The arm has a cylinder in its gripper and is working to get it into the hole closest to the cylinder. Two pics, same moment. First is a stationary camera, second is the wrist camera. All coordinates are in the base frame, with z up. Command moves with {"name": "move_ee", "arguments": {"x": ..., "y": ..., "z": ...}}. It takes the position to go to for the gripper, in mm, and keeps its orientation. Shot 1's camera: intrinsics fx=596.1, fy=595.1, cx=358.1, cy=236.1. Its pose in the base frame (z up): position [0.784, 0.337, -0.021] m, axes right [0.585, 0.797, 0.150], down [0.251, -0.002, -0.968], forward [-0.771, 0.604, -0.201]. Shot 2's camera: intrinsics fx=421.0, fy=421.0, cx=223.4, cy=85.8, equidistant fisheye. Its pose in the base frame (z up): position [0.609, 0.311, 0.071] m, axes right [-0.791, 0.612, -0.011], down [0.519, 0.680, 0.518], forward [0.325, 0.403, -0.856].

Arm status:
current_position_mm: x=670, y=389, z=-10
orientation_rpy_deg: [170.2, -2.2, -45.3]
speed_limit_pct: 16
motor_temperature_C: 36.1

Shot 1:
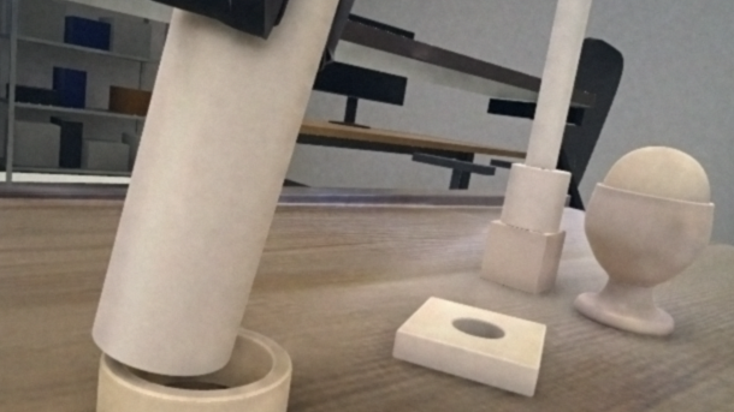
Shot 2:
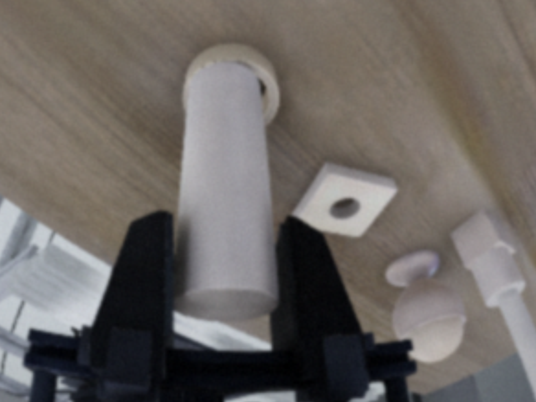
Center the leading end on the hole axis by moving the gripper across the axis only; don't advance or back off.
{"name": "move_ee", "arguments": {"x": 673, "y": 397, "z": -10}}

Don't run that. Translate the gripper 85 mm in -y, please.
{"name": "move_ee", "arguments": {"x": 670, "y": 304, "z": -10}}

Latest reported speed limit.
16%
